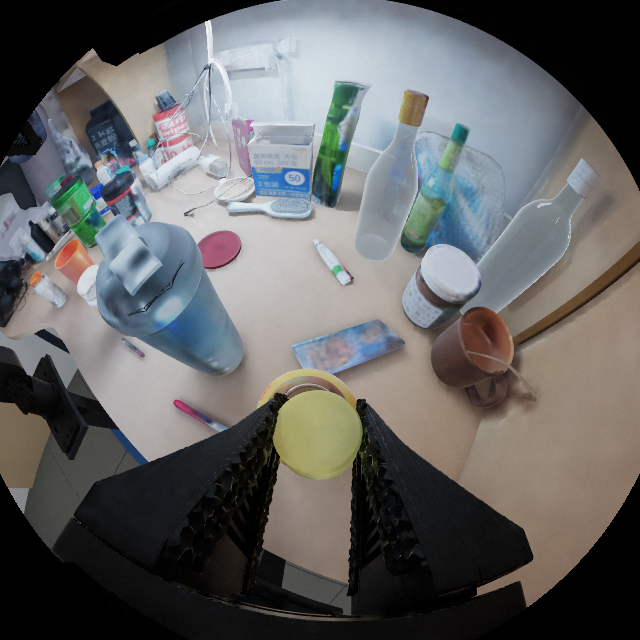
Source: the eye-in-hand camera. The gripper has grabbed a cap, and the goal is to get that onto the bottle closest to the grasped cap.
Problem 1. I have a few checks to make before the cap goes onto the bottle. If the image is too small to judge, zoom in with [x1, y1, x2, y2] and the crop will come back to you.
[250, 350, 420, 520]
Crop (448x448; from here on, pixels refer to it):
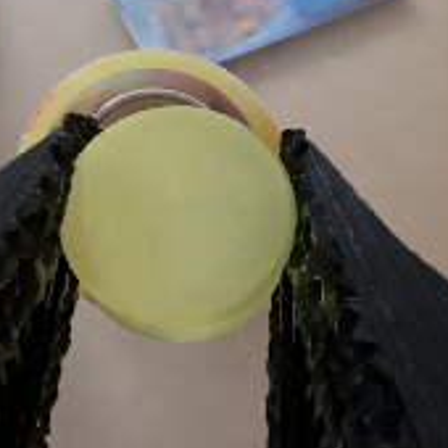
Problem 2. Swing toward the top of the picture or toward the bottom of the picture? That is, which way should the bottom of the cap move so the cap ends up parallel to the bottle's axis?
up
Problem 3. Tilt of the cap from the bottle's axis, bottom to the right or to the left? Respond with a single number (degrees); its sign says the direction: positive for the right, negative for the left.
+4.5
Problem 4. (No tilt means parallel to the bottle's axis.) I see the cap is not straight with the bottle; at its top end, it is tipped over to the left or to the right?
It is tipped to the left.
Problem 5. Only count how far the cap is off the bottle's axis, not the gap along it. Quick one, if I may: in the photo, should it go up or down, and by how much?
Up, 11 mm
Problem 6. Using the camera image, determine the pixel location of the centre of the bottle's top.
x=155, y=167
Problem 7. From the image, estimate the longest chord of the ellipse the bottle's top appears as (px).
159
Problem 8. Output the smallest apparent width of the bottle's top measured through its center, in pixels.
153
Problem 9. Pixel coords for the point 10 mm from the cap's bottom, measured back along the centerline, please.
x=178, y=223
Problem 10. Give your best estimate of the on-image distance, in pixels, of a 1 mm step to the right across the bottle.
6.4
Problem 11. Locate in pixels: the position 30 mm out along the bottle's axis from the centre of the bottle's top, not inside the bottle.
x=158, y=149
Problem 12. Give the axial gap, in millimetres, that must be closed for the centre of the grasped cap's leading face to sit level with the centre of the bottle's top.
Hard to tell when looking along the axis: about 1 to 13 mm. A look from the side would help.
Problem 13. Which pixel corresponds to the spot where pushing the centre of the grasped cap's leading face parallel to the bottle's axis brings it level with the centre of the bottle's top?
x=178, y=239
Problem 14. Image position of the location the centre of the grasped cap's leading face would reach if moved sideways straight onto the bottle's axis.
x=155, y=164
